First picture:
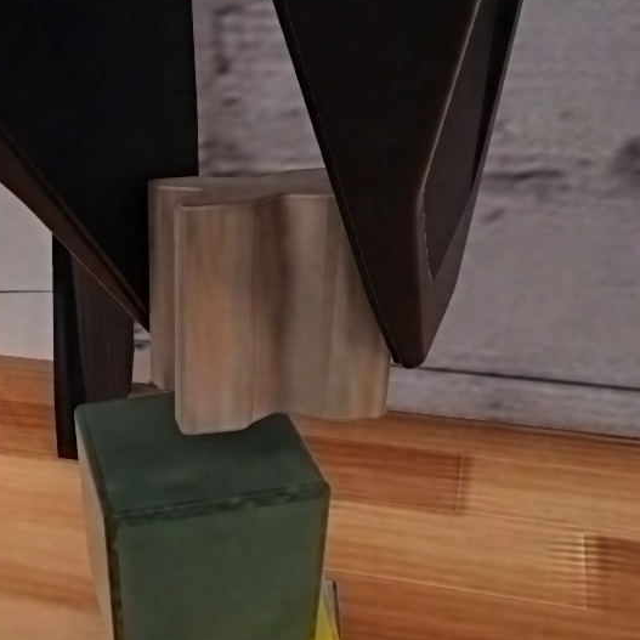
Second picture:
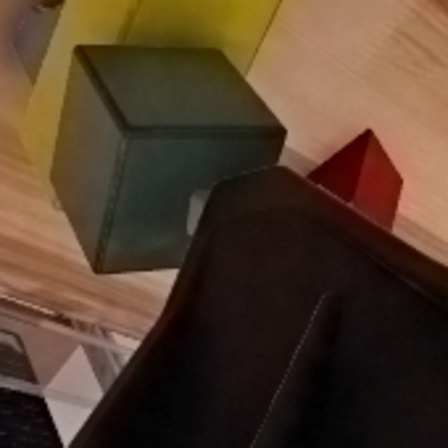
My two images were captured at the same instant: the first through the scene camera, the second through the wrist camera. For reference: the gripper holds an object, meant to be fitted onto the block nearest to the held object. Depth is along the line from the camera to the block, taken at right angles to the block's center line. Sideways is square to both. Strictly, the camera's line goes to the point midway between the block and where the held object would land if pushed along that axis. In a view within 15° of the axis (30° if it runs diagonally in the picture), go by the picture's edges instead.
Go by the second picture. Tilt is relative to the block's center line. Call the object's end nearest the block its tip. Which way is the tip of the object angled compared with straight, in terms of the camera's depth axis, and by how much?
Away from the camera, 7.9°
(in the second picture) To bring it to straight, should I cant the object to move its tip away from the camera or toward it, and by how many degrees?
Tip toward the camera, 7.9°
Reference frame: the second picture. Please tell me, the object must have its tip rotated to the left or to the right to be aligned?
To the right.
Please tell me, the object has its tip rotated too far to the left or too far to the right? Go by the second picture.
Too far to the left.
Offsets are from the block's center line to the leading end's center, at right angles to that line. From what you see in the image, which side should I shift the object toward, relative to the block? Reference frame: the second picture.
The left
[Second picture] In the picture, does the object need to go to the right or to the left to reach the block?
It needs to go to the left.
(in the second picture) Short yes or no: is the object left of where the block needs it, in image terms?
No
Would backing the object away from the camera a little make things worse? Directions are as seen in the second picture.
Yes
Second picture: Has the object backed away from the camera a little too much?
Yes
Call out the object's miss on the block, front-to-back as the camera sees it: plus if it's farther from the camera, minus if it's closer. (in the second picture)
+8.1 mm
